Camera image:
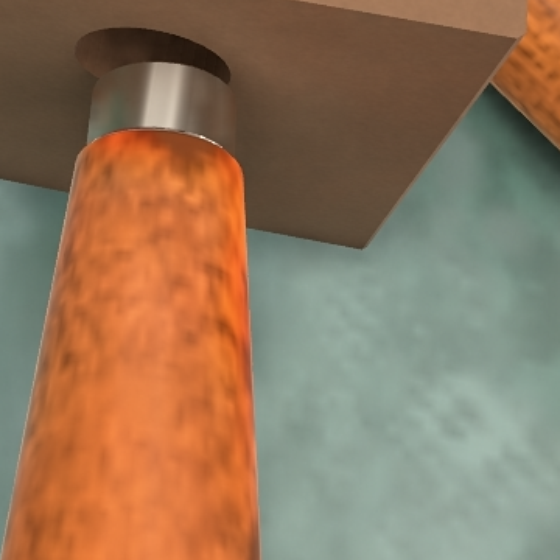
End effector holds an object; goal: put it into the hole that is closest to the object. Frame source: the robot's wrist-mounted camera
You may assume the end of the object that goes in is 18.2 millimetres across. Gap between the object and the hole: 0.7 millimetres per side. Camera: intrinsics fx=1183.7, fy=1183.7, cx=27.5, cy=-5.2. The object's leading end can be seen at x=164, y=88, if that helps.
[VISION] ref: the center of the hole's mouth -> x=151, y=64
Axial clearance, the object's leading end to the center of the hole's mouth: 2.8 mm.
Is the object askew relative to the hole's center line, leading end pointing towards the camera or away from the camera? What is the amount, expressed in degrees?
Away, 7°
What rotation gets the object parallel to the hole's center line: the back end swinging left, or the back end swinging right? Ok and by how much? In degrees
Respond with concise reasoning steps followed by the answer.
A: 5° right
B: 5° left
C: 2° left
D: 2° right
Leading end at x=164, y=88
50 mm back along its center line: x=132, y=523
If it were straight, that would be at x=83, y=522
The difference has a component of 47.3 px right
At about 9.96 px/mm, that's 47.3 / 9.96 = 4.7 mm
Its back end leans asin(4.7 / 50) = 5° that way, so its leading end points left
Answer: B
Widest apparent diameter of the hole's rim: 159 px
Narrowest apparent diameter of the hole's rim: 65 px
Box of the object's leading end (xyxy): [95, 50, 235, 122]
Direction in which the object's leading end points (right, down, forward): [0.13, -0.82, 0.56]
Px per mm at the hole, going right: 8.1
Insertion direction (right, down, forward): [0.22, -0.87, 0.44]
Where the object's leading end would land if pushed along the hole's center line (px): x=168, y=68
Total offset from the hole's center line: 2.1 mm
